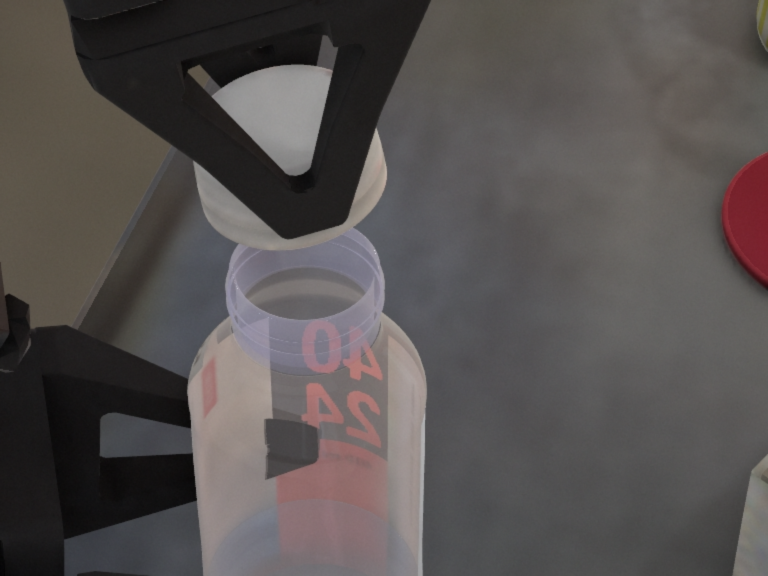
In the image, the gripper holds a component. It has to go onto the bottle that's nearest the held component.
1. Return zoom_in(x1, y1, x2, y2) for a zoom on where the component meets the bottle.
zoom_in(100, 50, 450, 400)
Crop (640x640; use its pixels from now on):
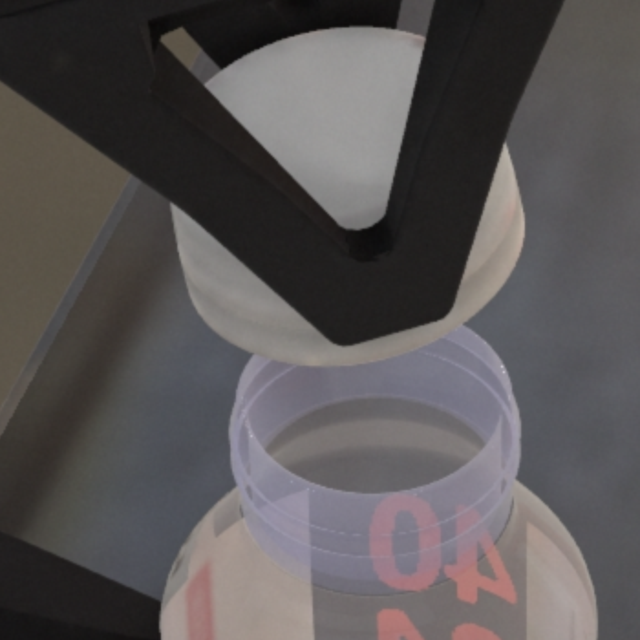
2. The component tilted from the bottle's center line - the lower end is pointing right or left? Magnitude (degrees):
right, 9°
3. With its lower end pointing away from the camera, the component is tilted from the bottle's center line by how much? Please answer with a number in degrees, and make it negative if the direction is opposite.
-2
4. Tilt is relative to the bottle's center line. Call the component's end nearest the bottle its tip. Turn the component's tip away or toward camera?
away
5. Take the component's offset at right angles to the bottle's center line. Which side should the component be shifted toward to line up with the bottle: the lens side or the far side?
the lens side
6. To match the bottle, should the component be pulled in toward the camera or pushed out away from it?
Pulled in
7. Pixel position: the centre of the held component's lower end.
[356, 252]
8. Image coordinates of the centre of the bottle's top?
[374, 397]
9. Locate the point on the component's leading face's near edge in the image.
[358, 370]
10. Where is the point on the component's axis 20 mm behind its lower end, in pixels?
[327, 127]
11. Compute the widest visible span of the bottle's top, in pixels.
280 px
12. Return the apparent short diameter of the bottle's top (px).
199 px
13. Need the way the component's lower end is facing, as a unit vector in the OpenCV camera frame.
[0.15, 0.71, 0.69]
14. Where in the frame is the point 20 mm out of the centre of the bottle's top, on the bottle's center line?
[371, 282]
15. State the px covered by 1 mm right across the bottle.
8.0
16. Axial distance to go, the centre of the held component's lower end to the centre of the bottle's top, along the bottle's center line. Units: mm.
22.3 mm
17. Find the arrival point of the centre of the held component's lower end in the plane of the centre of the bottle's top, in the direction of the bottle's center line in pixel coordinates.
[360, 381]
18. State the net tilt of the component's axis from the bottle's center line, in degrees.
9°
